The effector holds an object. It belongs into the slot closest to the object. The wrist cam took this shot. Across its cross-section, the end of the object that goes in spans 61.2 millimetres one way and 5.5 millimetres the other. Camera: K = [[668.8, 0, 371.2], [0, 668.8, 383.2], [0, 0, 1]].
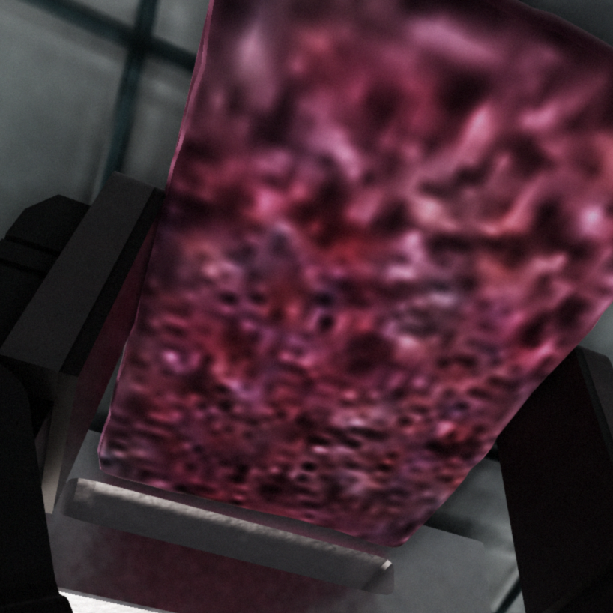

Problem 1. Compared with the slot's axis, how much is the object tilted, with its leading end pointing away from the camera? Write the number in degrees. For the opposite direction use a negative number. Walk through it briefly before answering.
Leading end at [259, 506]
50 mm back along its center line: [365, 317]
If it were straight, that would be at [367, 325]
The difference has a component of 6.1 px farther from the camera
At about 4.08 px/mm, that's 6.1 / 4.08 = 1.5 mm
Its rear end leans asin(1.5 / 50) = 2° that way, so its leading end points closer to the camera
Final answer: -2
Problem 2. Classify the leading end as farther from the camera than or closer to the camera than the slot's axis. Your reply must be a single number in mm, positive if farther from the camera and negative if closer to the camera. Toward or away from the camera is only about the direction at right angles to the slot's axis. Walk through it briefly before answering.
Leading end at [259, 506], slot at [239, 539]
Gap along the axis ≈ 2.6 mm
Pushed straight in, it lands at [255, 513]
Its miss has a component of 29.8 px farther from the camera
Scale that way ≈ 4.51 px/mm
Offset = 29.8 / 4.51 = 6.6 mm
Final answer: 6.6
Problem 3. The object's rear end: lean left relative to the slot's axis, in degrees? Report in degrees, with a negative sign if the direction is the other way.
1
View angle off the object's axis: 38 degrees
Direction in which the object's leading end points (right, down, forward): [-0.41, 0.66, 0.62]
